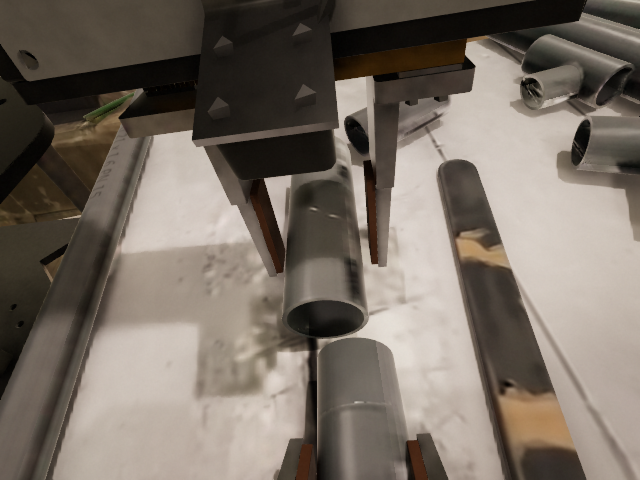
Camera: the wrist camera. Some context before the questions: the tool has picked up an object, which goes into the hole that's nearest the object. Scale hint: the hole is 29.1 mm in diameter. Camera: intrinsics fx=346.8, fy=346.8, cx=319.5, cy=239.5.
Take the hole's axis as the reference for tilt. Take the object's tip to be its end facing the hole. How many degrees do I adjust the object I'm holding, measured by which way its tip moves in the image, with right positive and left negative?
-2°

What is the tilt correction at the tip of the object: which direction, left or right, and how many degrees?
Left, 2°

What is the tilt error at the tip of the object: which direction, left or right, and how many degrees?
Right, 2°

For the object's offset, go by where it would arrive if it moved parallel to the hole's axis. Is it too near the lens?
No

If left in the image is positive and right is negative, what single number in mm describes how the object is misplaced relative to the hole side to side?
-10 mm

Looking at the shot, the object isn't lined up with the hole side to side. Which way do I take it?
Left

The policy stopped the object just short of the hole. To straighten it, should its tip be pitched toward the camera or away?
Its tip should be pitched toward the camera.

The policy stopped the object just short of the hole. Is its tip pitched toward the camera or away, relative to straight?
Its tip is pitched away from the camera.
